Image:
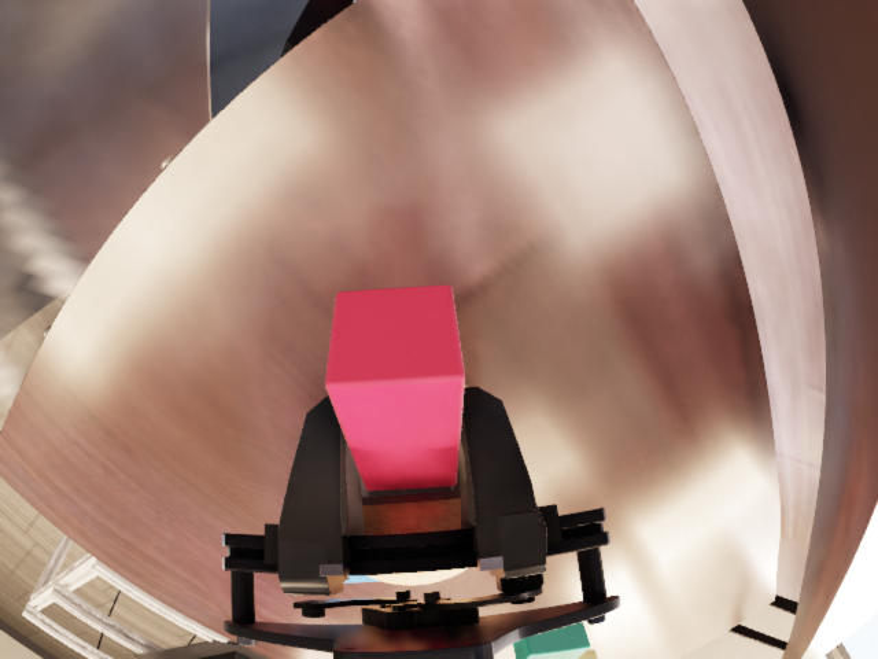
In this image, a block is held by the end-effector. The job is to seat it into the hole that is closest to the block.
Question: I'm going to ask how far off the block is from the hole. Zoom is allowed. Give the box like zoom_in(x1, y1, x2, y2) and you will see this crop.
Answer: zoom_in(230, 220, 570, 560)
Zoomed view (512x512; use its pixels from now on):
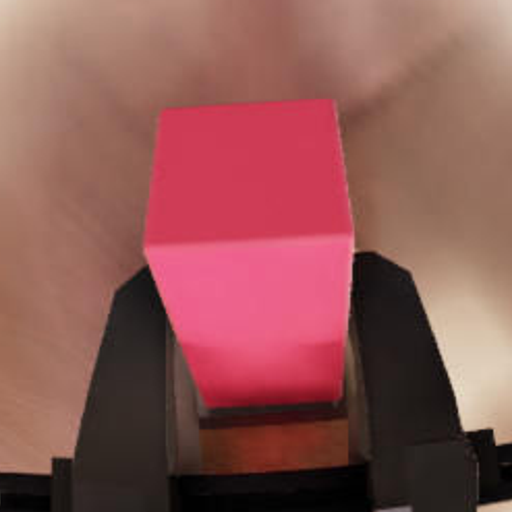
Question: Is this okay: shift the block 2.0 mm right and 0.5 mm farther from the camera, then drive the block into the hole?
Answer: No. That move goes the wrong way. Swing the block's back end 5.1 degrees farther from the camera, pivoting on its leading end. Move the block 2.0 mm left and 0.5 mm farther from the camera. Then push it straight in.
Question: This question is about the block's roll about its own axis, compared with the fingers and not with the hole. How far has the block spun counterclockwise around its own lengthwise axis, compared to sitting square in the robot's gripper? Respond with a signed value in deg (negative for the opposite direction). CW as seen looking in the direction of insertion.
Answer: -0.4
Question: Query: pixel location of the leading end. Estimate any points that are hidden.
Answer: (270, 348)
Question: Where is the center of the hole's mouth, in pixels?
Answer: (262, 354)
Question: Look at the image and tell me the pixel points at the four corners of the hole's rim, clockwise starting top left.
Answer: (196, 306), (323, 296), (337, 406), (195, 417)
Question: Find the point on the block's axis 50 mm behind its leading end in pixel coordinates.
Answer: (251, 209)
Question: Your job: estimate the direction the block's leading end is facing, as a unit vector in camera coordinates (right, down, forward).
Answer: [0.00, 0.67, 0.75]
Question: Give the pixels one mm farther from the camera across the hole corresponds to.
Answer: 3.8
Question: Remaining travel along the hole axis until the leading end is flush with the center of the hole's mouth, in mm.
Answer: 2.9 mm
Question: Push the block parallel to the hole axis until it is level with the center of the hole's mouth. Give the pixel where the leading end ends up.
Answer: (271, 355)
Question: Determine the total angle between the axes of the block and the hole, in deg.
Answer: 5.1 degrees
